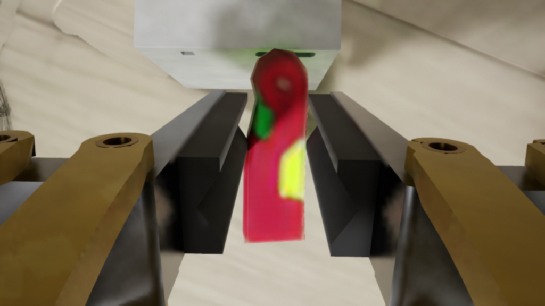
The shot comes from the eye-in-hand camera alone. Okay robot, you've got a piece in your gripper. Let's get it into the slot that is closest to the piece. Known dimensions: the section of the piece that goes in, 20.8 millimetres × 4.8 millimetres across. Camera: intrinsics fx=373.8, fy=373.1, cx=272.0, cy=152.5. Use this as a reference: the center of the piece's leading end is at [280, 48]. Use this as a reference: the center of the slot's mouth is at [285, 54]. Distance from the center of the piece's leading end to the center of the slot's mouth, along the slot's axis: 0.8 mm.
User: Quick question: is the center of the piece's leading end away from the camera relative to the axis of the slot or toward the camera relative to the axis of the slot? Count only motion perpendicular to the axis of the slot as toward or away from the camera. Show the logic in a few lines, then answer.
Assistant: Leading end at [280, 48], slot at [285, 54]
Gap along the axis ≈ 0.8 mm
Pushed straight in, it lands at [280, 46]
Its miss has a component of 8.0 px toward the camera
Scale that way ≈ 0.8 px/mm
Offset = 8.0 / 0.8 = 10.0 mm
Final answer: Toward
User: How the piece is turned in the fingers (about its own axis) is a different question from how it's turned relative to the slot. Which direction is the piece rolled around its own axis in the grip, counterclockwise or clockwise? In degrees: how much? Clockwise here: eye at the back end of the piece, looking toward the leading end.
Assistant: Clockwise, 13 deg
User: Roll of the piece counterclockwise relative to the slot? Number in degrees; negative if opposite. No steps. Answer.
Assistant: -13
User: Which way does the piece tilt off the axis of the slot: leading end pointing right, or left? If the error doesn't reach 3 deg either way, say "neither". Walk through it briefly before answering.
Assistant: Leading end at [280, 48]
50 mm back along its center line: [276, 187]
If it were straight, that would be at [278, 193]
The difference has a component of 2.5 px left
At about 2.79 px/mm, that's 2.5 / 2.79 = 0.9 mm
Its back end leans asin(0.9 / 50) = 1° that way, so its leading end points right
Final answer: neither
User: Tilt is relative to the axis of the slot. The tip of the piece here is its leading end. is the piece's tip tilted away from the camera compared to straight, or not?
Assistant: no
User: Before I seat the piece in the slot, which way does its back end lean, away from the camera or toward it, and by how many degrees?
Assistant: Away from the camera, by 13 degrees.
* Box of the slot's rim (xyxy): [255, 51, 316, 57]
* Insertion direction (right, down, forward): [0.01, -1.00, 0.01]
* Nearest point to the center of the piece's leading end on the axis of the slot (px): [285, 56]
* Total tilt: 13 deg
